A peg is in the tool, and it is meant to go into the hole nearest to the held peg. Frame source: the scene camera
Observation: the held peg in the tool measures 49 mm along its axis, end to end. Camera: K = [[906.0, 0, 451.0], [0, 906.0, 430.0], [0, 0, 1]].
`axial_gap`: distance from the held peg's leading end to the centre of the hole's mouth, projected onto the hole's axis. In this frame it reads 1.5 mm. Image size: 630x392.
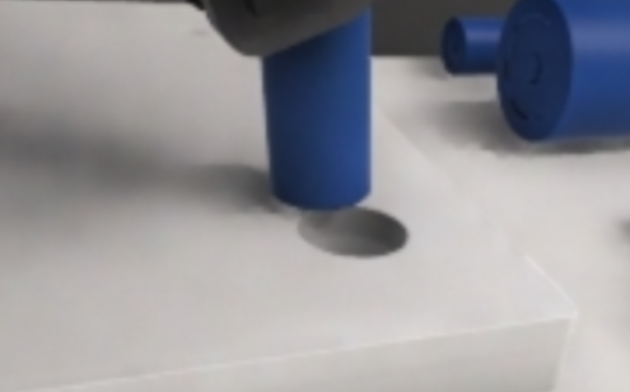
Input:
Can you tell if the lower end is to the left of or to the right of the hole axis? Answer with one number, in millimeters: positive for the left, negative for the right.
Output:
5.4
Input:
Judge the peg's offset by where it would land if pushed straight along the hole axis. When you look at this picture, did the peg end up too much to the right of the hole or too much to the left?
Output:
left
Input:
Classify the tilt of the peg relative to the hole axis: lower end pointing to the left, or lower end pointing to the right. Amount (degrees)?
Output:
6° right
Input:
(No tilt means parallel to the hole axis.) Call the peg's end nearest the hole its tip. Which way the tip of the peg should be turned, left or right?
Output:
It should be turned to the left.
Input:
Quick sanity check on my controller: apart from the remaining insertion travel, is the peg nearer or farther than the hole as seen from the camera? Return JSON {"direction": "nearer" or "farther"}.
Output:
{"direction": "farther"}
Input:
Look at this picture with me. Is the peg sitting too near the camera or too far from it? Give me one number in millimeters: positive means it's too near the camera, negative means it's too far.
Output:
-9.6 mm
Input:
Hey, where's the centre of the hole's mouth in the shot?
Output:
[352, 229]
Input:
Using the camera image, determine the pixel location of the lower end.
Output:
[321, 190]
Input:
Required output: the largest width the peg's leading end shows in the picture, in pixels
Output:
101
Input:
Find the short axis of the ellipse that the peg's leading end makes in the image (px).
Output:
41
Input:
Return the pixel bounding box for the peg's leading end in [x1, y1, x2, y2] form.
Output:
[270, 171, 371, 212]
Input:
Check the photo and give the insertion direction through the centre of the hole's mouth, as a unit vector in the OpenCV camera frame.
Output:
[-0.15, 0.77, 0.62]
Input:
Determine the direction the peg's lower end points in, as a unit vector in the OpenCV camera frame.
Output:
[-0.05, 0.79, 0.62]
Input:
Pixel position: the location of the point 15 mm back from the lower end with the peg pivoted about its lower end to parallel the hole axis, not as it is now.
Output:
[326, 98]
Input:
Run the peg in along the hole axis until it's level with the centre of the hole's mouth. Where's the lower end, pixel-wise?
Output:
[320, 199]
